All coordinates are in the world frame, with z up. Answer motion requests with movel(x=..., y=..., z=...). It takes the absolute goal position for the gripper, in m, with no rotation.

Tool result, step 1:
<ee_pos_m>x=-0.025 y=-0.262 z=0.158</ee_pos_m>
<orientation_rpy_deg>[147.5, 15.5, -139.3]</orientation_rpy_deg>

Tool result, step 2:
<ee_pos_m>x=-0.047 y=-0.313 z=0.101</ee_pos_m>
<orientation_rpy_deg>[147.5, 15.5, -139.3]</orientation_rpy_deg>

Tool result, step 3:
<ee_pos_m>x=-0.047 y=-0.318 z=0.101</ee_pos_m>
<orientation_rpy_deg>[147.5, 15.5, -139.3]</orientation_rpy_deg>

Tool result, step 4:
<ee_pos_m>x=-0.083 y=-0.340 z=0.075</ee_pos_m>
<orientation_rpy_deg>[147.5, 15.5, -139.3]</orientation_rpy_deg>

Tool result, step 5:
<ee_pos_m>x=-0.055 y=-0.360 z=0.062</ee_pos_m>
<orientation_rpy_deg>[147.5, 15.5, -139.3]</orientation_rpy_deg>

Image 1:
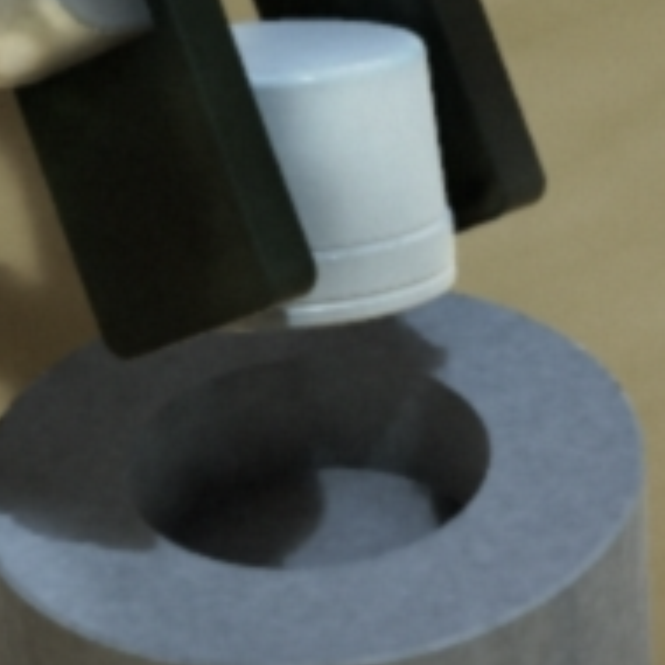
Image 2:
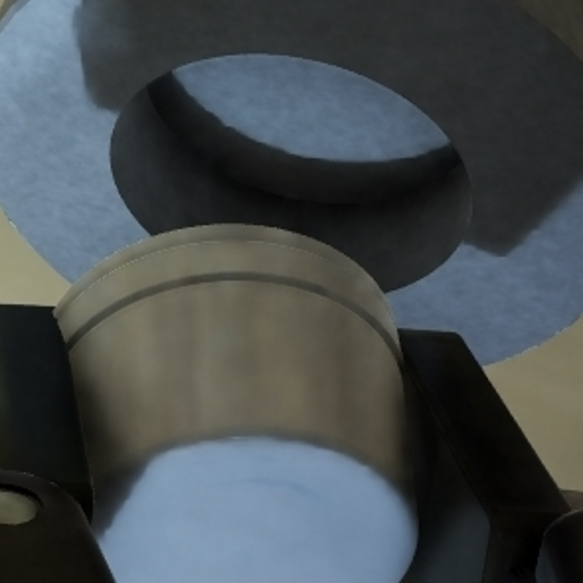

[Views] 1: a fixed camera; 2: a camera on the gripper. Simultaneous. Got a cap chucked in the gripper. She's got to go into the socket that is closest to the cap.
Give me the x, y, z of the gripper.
x=-0.055 y=-0.360 z=0.062
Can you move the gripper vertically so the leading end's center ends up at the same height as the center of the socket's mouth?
movel(x=-0.055, y=-0.360, z=0.041)
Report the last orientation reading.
[147.5, 15.5, -139.3]
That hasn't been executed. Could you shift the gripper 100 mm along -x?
movel(x=-0.155, y=-0.360, z=0.062)
